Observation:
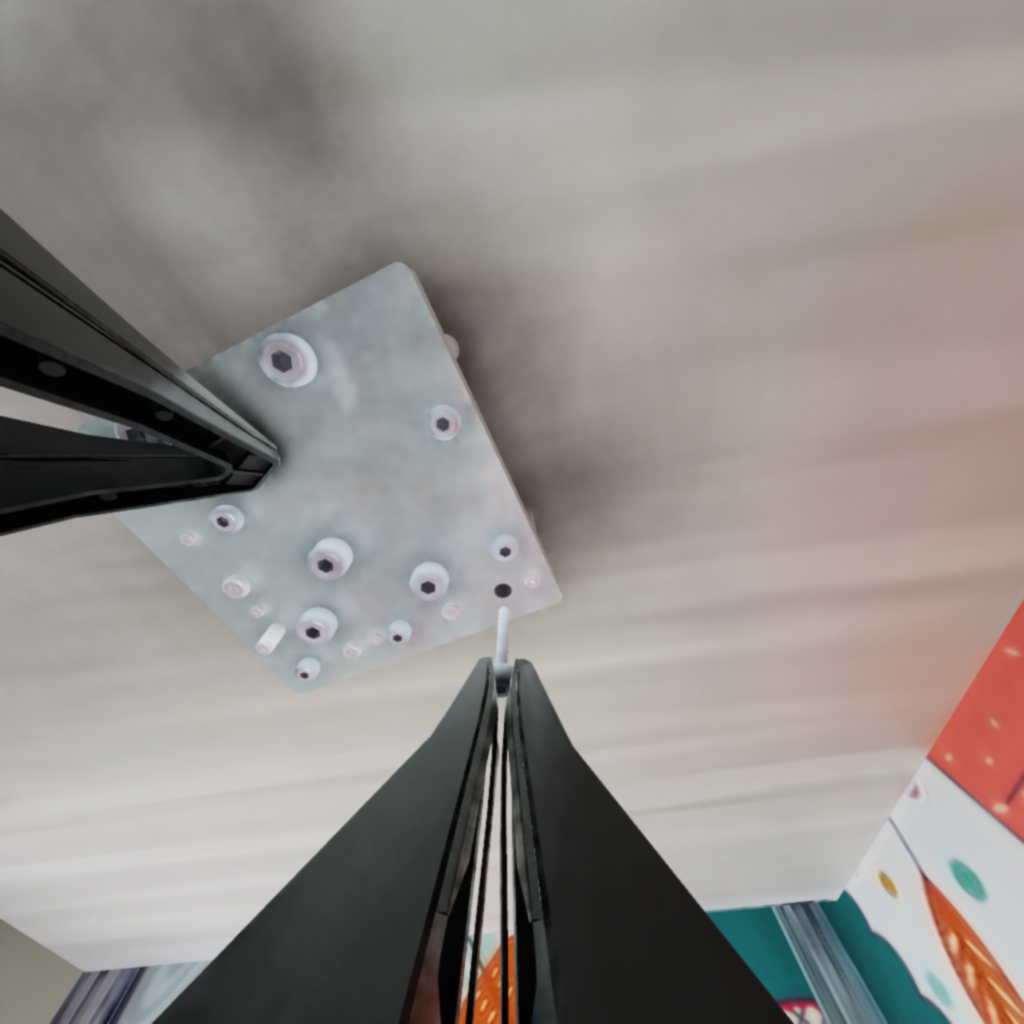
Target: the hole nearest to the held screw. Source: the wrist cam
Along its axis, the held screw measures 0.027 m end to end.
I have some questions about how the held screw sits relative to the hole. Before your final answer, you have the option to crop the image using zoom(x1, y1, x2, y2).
zoom(430, 520, 620, 710)
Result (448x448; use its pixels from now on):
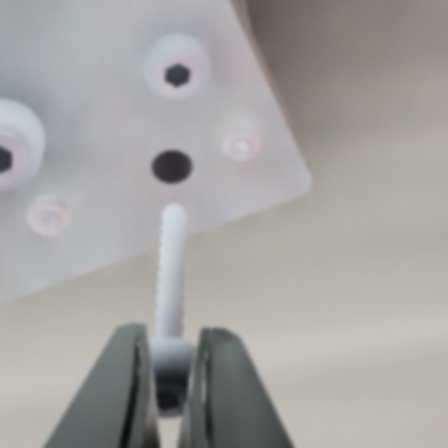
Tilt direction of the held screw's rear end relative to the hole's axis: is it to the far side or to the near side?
Far side
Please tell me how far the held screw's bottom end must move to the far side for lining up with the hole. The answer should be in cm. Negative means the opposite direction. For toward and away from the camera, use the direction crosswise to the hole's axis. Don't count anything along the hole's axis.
+0.43
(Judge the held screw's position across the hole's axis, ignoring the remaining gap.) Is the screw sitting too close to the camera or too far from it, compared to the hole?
Too close
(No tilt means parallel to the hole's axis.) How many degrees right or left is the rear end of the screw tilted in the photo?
3° left.
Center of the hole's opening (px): (172, 166)
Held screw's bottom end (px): (174, 211)
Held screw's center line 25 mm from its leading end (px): (167, 380)
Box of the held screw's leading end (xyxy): [162, 202, 187, 220]
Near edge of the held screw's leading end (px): (174, 202)
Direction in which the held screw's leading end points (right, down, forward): [0.01, -0.50, 0.87]
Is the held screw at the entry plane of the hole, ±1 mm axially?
No
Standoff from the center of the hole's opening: 1.52 cm
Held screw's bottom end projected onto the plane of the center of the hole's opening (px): (172, 143)
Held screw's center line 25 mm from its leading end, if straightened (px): (180, 367)
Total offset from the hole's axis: 0.43 cm
